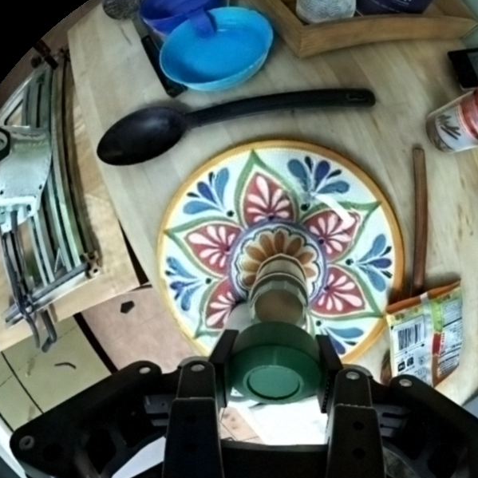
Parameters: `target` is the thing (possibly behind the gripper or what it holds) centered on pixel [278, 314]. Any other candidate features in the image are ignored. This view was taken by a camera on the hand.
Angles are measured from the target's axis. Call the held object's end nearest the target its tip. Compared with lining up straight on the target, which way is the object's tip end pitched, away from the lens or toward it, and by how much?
Toward the lens, 13°
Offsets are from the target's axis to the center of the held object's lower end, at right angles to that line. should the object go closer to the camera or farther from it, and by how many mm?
closer to the camera, 5 mm
